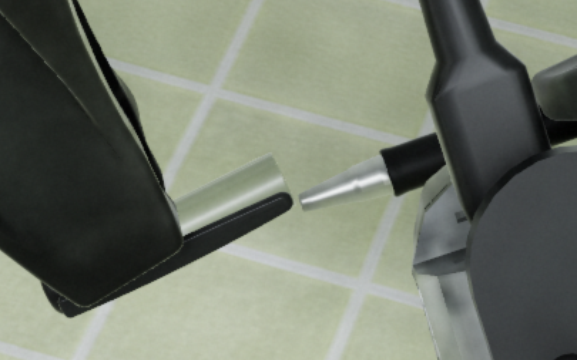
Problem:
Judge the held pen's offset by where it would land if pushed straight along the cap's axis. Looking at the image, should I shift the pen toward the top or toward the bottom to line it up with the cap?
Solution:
Shift it toward the top of the image.
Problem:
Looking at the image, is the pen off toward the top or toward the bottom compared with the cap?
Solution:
It's off toward the bottom of the image.
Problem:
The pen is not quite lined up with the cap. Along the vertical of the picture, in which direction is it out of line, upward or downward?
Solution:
Downward
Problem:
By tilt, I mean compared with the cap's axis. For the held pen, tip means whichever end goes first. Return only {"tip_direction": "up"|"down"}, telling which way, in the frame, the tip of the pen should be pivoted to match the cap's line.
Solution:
{"tip_direction": "down"}
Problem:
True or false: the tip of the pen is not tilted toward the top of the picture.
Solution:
False
